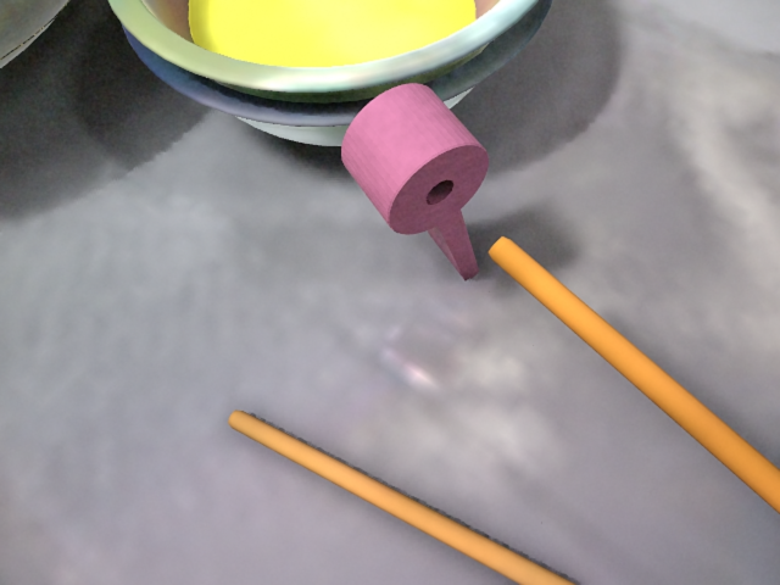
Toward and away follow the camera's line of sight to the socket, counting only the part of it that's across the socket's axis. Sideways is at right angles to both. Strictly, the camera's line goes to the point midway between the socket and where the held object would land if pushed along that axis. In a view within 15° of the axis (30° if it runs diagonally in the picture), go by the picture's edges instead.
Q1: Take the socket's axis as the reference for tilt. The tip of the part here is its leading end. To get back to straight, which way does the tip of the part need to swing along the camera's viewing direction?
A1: Away from the camera

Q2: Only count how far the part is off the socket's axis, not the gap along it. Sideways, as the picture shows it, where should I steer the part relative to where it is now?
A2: Further left

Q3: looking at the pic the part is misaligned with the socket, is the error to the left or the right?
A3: to the right

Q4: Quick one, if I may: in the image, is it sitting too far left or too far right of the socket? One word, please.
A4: right

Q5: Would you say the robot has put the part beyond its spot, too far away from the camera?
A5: No

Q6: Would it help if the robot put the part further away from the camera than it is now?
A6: Yes

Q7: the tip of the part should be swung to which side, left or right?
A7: right

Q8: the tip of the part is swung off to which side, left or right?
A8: left
